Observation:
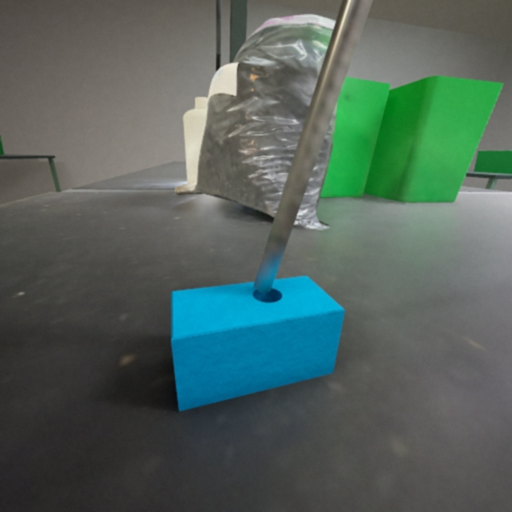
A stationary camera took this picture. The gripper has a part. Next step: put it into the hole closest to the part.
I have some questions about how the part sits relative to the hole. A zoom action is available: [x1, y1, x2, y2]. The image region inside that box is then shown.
[200, 200, 310, 310]
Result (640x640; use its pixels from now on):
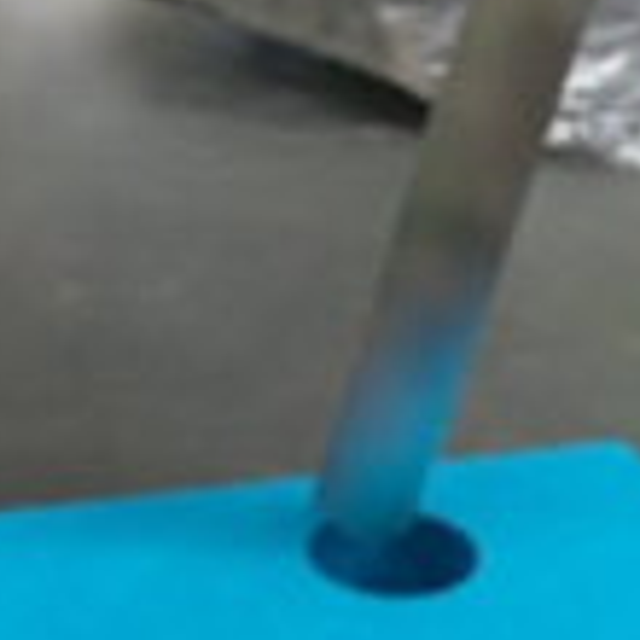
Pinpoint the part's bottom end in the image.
[360, 514]
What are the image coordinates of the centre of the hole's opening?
[392, 551]
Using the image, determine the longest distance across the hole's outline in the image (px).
174
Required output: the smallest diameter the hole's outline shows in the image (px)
88
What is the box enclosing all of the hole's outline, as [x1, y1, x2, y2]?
[305, 508, 478, 598]
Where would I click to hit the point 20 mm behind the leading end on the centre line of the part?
[453, 231]
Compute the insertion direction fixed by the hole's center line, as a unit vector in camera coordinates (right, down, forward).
[-0.03, 0.93, 0.37]
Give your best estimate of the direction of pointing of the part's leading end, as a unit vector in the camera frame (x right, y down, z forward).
[-0.26, 0.86, 0.43]
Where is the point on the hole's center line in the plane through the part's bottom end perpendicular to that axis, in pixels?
[393, 540]
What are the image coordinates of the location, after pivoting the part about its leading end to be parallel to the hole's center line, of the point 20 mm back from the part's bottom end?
[374, 210]
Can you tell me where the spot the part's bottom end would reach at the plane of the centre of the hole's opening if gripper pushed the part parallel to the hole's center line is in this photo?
[359, 524]
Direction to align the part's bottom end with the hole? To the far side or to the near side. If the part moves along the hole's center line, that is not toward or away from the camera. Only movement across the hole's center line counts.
Near side
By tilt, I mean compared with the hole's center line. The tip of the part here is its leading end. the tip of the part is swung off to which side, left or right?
left
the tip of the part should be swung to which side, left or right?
right
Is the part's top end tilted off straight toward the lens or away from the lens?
Toward the lens, 4 degrees.
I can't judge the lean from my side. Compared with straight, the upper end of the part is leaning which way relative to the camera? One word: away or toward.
toward
